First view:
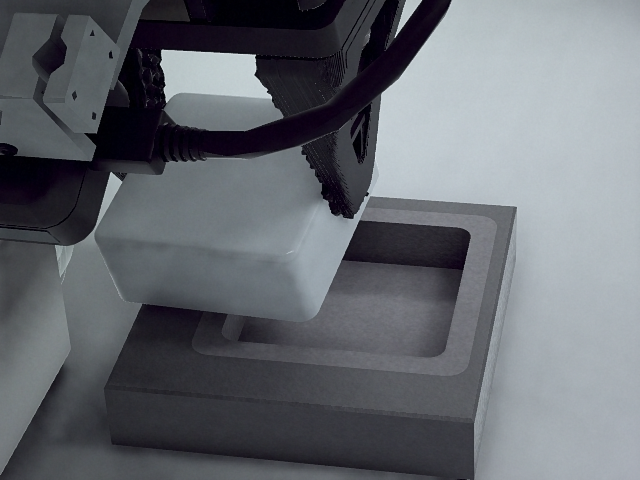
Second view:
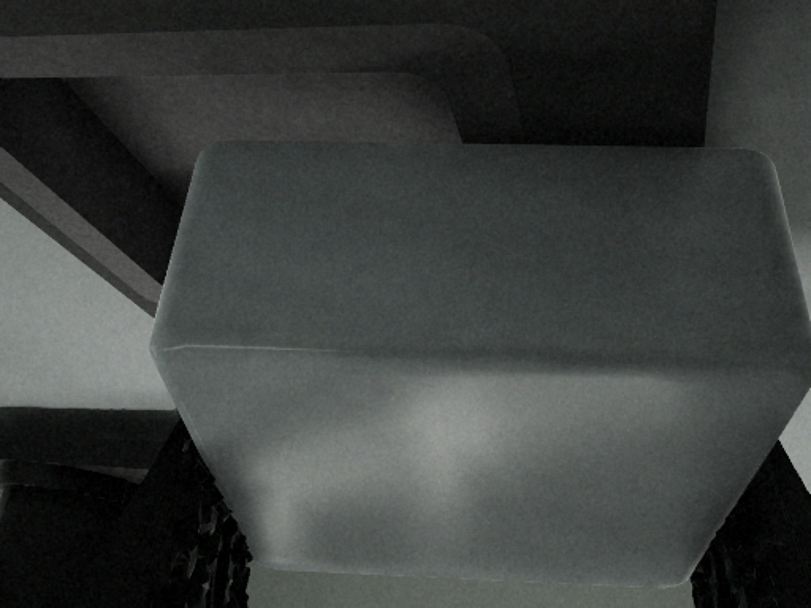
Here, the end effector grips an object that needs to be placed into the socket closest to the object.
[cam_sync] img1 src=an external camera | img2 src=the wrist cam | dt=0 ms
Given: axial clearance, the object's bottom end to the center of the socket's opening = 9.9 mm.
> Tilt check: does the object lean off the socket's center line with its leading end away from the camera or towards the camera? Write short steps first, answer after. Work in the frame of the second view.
If it were straight, the object would be seen about 69° from end-on
It's seen about 55° from end-on
Its rear end leans 69 - 55 = 14° towards the camera, so its leading end points away from the camera
Answer: away

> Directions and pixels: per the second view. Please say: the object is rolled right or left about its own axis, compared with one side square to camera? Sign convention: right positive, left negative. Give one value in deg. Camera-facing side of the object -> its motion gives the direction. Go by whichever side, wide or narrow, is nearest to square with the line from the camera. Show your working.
Across its leading end, its midline runs from [241, 305] to [715, 319]
Square to the camera, that would run from [242, 306] to [716, 318]
So it's rolled about 0°
Answer: 0

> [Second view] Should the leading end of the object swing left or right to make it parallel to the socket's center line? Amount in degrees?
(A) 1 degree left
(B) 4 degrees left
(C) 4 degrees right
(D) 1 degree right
C

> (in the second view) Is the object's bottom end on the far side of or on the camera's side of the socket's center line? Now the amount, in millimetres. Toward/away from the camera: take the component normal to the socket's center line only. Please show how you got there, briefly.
The second view: leading end at [474, 312], socket at [266, 214]
The first view: leading end at [251, 232], socket at [350, 282]
Let g be the gap along the axis, d the offset away from the second view's camera, and s the offset to the right in the second view
s ≈ 28.8 mm
In the second view it looks 5.6 mm out along the axis: 0.91 g + 0.42 d - 0.05 s = 5.6
In the first view it looks -26.7 mm across the axis (right is positive): 0.54 d - 0.84 s = -26.7
Solving: g = 9.9 mm, d = -4.6 mm
Answer: 4.6 mm to the camera's side

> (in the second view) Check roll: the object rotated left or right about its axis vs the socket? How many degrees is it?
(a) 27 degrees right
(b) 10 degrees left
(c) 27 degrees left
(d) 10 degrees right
d

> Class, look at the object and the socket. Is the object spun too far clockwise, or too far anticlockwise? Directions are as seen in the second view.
clockwise
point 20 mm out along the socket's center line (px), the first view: [347, 221]
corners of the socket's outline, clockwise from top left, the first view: [267, 213], [472, 228], [443, 359], [217, 339]
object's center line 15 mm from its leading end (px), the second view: [472, 418]
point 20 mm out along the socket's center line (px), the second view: [231, 355]
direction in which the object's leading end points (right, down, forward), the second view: [0.06, -0.82, 0.57]
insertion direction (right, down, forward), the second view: [0.16, -0.92, 0.36]
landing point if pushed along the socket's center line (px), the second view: [484, 241]
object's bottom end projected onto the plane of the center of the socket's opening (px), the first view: [253, 261]

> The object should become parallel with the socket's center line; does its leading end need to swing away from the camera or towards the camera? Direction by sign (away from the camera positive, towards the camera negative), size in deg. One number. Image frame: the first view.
-10

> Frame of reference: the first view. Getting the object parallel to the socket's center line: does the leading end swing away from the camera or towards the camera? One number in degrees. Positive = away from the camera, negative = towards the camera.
-10
